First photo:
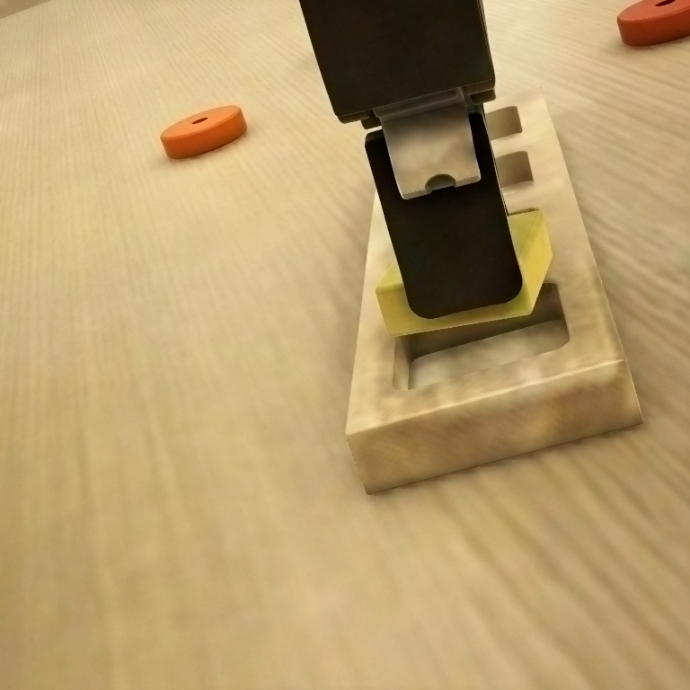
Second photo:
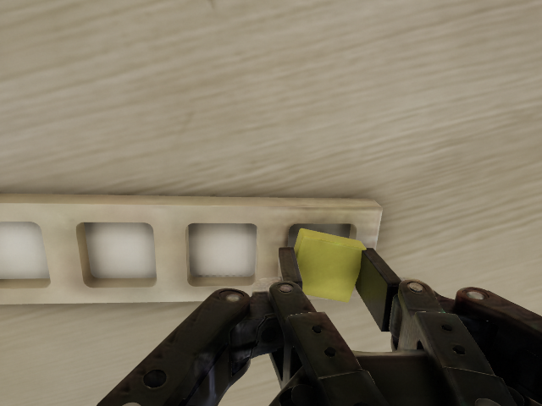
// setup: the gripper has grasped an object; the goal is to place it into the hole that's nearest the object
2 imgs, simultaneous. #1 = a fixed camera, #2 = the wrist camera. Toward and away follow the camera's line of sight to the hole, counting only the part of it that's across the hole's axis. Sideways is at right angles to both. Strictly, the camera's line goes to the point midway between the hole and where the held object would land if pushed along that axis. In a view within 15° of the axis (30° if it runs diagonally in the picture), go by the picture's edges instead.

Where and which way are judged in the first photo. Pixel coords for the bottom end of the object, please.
(473,297)
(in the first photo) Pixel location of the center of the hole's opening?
(478,333)
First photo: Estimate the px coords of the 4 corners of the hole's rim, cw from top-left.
(396,323), (556,278), (571,345), (391,394)
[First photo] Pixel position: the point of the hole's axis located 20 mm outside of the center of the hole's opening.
(450,245)
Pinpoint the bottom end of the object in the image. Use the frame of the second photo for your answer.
(322,260)
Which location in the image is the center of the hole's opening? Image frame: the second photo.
(320,255)
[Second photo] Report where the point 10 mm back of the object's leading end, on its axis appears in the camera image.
(326,270)
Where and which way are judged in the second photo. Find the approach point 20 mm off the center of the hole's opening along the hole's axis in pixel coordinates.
(330,275)
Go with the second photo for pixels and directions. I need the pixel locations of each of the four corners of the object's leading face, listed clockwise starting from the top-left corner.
(299,227), (361,240), (343,291), (284,280)
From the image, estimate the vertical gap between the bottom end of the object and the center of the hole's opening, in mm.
8
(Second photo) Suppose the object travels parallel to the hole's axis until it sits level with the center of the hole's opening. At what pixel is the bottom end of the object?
(318,253)
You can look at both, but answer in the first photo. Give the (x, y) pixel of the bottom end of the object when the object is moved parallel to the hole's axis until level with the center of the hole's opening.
(483,329)
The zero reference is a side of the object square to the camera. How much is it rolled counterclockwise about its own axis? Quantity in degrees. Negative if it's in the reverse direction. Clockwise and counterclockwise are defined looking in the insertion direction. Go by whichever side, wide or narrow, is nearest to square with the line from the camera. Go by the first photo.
-16
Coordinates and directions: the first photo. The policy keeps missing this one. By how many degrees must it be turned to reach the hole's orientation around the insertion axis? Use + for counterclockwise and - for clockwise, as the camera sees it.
11°
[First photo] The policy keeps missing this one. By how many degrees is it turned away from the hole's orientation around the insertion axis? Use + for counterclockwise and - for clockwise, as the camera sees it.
-11°
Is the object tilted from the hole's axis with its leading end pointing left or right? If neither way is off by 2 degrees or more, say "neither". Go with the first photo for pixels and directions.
left
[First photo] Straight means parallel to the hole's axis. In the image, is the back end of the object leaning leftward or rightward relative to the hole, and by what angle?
Rightward, 2°
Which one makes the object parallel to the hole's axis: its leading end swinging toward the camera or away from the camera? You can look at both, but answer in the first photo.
away
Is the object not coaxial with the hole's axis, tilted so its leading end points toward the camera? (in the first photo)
yes
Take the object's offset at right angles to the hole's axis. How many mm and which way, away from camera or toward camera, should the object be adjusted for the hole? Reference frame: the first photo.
1 mm toward the camera.
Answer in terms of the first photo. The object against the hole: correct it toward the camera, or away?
toward the camera
